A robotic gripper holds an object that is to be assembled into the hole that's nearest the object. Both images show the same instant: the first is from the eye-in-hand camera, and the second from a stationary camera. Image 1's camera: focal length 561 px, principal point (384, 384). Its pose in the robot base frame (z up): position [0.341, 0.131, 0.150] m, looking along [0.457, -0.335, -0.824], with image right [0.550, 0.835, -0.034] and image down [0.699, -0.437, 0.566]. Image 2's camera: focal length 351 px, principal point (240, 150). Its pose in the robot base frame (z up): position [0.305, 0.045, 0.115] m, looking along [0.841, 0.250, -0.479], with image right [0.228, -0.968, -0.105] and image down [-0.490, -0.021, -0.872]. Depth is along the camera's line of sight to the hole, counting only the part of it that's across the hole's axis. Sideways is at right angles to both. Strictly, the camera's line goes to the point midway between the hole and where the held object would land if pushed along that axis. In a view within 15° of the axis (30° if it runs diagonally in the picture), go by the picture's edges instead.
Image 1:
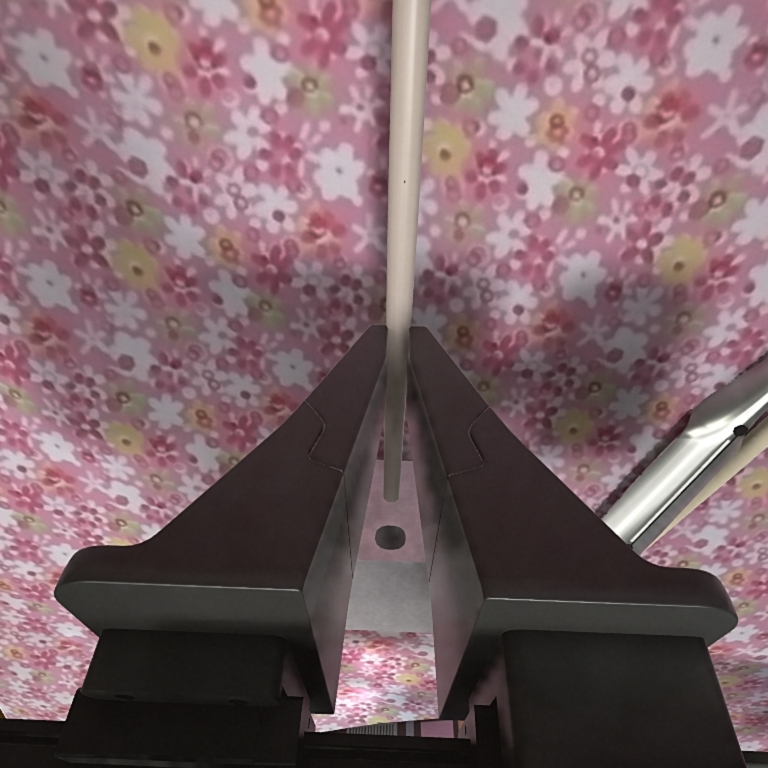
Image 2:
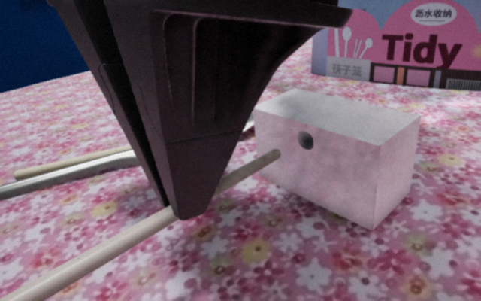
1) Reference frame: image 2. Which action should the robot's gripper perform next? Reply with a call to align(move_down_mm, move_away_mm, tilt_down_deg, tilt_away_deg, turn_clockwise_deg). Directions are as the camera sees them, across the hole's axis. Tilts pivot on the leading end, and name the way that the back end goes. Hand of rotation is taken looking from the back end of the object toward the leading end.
align(1.5, 1.6, 0, 0, 0)
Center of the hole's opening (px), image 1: (390, 537)
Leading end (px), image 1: (391, 497)
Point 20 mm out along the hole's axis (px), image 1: (392, 489)
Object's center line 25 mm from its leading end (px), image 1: (394, 426)
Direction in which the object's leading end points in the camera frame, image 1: [-0.02, 0.82, 0.57]
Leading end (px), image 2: (277, 152)
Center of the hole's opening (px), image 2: (305, 140)
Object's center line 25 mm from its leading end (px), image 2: (234, 177)
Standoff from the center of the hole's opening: 0.0190 m
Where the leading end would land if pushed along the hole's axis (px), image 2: (305, 136)
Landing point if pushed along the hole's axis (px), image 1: (389, 543)
